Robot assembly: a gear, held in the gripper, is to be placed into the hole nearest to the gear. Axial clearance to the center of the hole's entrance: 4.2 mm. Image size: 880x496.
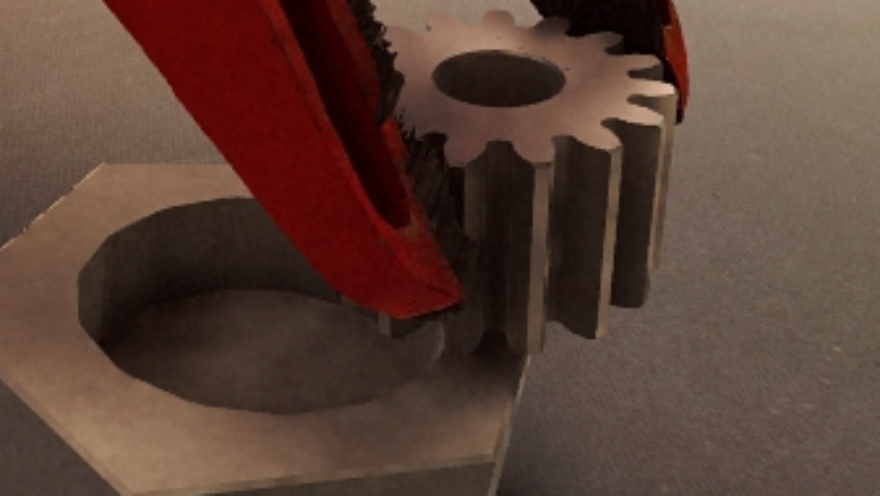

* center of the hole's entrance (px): (275,291)
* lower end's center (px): (493,254)
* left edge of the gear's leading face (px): (326,250)
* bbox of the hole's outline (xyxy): [77, 198, 455, 414]
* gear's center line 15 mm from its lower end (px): (496,152)
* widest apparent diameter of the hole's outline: 379 px
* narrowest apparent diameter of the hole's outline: 214 px
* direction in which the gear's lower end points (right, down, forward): [-0.07, 0.88, 0.48]
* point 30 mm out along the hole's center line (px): (304,65)
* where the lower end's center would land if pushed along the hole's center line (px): (487,281)
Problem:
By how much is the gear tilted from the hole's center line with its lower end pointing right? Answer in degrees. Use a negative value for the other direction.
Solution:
9
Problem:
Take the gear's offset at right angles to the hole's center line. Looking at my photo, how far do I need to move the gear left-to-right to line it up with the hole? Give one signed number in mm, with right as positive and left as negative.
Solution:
-25.6 mm
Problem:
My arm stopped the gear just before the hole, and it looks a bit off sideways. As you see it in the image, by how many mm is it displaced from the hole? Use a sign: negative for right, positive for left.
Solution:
-25.6 mm
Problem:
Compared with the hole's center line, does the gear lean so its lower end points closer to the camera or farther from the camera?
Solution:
farther
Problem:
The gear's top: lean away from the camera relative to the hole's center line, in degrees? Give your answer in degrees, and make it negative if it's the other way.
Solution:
-2
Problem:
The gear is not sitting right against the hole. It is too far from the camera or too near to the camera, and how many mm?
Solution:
Too far from the camera, by 9.5 mm.
